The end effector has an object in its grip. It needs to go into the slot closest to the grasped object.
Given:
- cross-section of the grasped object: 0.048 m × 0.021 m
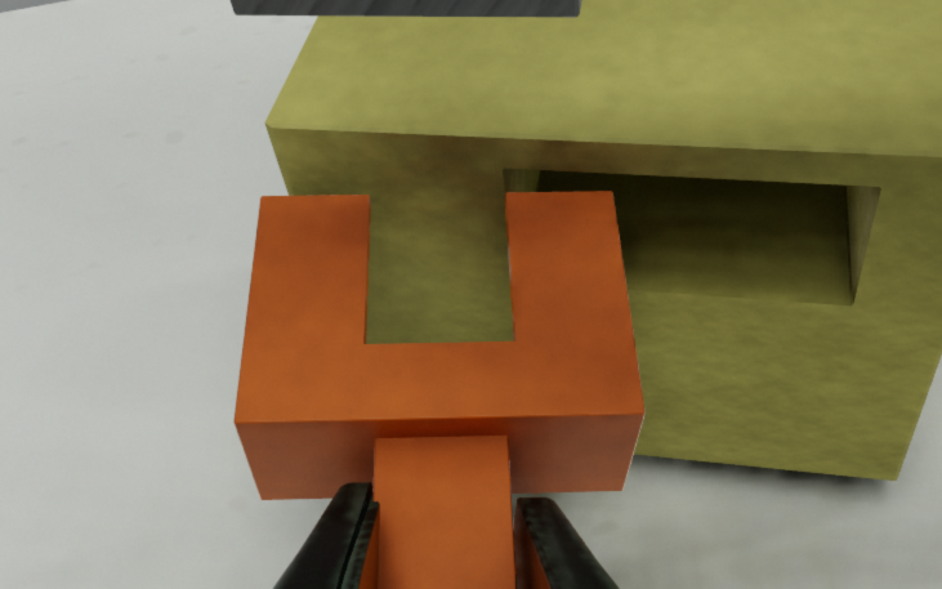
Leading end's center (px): (438, 240)
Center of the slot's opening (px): (681, 238)
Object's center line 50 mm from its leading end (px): (443, 577)
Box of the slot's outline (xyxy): [502, 168, 881, 306]
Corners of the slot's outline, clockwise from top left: (502, 168), (881, 186), (852, 306), (515, 282)
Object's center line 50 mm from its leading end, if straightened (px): (345, 556)
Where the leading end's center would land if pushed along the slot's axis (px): (450, 202)
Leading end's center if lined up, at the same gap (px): (678, 279)

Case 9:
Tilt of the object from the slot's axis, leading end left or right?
Left

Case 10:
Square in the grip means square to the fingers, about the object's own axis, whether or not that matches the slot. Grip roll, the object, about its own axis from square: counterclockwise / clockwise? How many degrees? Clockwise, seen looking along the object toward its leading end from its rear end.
Counterclockwise, 1°

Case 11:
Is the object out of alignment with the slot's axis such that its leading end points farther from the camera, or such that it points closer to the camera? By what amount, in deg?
Closer, 4°

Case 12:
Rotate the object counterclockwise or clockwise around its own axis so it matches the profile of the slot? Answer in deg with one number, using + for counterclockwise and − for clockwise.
7

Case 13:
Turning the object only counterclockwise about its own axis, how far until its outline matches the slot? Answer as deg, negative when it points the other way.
7
